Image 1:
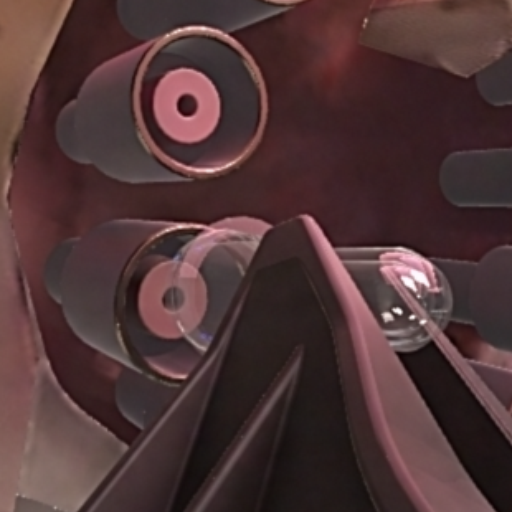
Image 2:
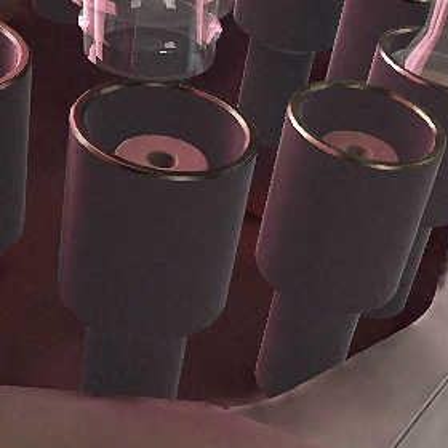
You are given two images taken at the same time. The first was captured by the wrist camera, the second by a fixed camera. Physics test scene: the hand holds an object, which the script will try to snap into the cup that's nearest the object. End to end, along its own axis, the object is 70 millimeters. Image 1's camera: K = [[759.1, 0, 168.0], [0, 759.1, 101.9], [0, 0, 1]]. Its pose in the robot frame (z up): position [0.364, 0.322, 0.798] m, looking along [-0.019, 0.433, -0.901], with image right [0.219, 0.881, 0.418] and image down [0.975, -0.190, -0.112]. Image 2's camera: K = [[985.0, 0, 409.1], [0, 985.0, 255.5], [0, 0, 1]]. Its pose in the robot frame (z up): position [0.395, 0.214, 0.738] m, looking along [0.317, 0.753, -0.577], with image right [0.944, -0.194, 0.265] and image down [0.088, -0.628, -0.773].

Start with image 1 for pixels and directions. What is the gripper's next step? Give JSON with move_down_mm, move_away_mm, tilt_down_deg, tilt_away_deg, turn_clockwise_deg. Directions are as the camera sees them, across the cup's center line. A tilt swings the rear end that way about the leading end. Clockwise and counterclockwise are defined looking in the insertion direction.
{"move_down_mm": 4.4, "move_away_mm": 3.1, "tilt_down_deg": 5, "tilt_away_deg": 1, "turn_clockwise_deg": 0}
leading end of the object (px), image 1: (214,291)
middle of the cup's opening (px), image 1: (189,304)
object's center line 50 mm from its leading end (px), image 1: (355,296)
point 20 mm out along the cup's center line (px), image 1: (229,315)
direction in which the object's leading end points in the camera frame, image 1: [-0.42, 0.20, 0.89]
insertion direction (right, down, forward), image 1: [-0.42, 0.11, 0.90]
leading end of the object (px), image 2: (150,51)
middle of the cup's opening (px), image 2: (167,123)
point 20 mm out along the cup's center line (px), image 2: (179,38)
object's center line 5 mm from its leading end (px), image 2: (151,27)
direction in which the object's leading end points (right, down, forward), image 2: [-0.18, 0.79, 0.58]
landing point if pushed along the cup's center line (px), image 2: (141,121)
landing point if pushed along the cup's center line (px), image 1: (182,283)

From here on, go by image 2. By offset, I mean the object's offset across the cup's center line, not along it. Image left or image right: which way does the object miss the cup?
Image left
